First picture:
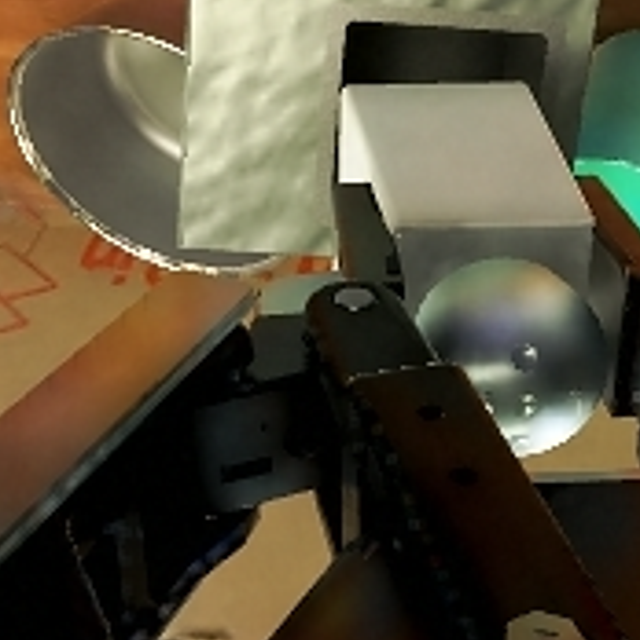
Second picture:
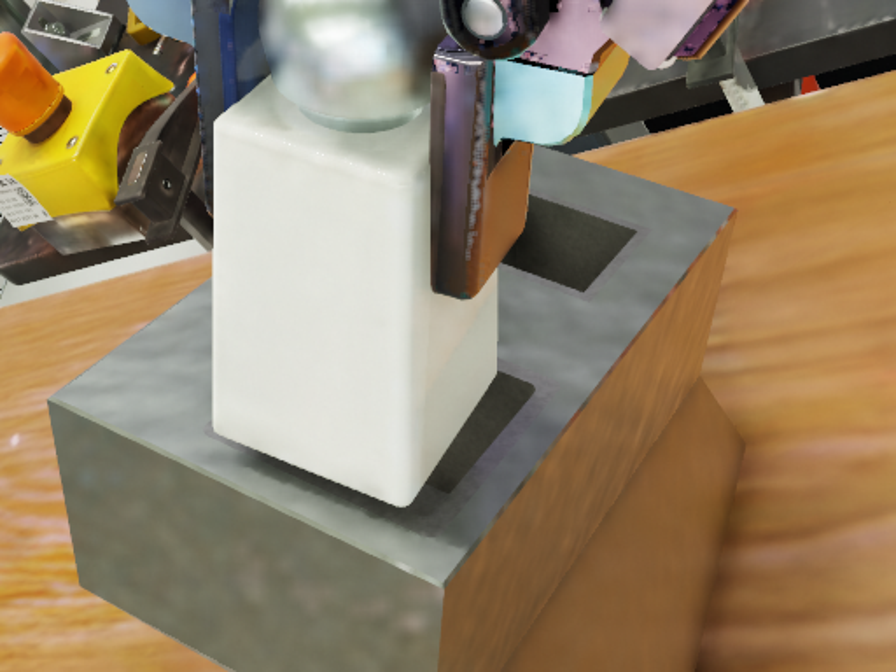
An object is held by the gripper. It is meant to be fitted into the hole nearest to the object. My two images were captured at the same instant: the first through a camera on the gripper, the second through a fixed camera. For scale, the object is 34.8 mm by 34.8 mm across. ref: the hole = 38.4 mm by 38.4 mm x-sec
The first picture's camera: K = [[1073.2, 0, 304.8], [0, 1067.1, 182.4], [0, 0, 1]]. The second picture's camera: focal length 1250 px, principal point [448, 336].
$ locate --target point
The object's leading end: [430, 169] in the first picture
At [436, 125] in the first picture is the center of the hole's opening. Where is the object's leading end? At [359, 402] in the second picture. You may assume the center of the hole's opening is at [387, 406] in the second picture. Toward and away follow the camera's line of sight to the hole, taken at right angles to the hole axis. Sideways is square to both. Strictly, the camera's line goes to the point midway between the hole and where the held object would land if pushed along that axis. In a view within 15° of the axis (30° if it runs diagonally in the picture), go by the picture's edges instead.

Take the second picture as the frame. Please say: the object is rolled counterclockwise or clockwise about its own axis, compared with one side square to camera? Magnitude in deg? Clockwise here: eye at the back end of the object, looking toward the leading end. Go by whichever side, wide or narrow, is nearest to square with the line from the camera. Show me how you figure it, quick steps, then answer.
Across its leading end, its midline runs from [267, 367] to [456, 438]
Square to the camera, that would run from [251, 402] to [465, 402]
So it's rolled about 28° clockwise
So: clockwise, 28°
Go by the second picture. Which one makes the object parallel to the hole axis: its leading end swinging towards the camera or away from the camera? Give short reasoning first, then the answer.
If it were straight, the object would be seen about 50° from end-on
It's seen about 45° from end-on
Its back end leans 50 - 45 = 5° towards the camera, so its leading end points away from the camera
So: towards
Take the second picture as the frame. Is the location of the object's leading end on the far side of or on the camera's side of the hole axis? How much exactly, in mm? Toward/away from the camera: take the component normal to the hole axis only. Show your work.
The second picture: leading end at [359, 402], hole at [387, 406]
The first picture: leading end at [430, 169], hole at [436, 125]
Let g be the gap along the axis, d the offset away from the second picture's camera, and s the offset to the right in the second picture
s ≈ -4.7 mm
In the second picture it looks 0.6 mm out along the axis: 0.76 g + 0.65 d + 0.01 s = 0.6
In the first picture it looks 7.1 mm out along the axis: 0.29 g - 0.96 d + 0.01 s = 7.1
Solving: g = 5.7 mm, d = -5.7 mm
So: camera's side, 5.7 mm
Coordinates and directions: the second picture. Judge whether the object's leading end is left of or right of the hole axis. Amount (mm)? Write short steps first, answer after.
Leading end at [359, 402], hole at [387, 406]
Gap along the axis ≈ 5.7 mm
Pushed straight in, it lands at [359, 428]
Its miss has a component of 28.0 px left
Scale that way ≈ 5.98 px/mm
Offset = 28.0 / 5.98 = 4.7 mm
So: left, 4.7 mm
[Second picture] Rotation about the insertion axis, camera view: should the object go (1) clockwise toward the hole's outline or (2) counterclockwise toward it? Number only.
1
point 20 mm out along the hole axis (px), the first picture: [451, 154]
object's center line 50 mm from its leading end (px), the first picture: [481, 295]
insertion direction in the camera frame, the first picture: [-0.02, -0.31, 0.95]
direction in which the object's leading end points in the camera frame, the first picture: [-0.04, -0.38, 0.92]
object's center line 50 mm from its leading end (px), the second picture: [360, 141]
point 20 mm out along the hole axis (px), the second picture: [391, 311]
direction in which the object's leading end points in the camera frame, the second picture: [-0.05, 0.75, 0.66]
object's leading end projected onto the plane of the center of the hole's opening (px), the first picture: [427, 160]
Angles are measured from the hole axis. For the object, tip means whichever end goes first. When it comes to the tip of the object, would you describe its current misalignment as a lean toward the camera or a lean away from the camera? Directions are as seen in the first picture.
Toward
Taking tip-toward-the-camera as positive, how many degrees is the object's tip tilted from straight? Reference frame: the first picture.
4 degrees
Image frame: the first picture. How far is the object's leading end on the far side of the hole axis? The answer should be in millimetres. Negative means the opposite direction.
5.9
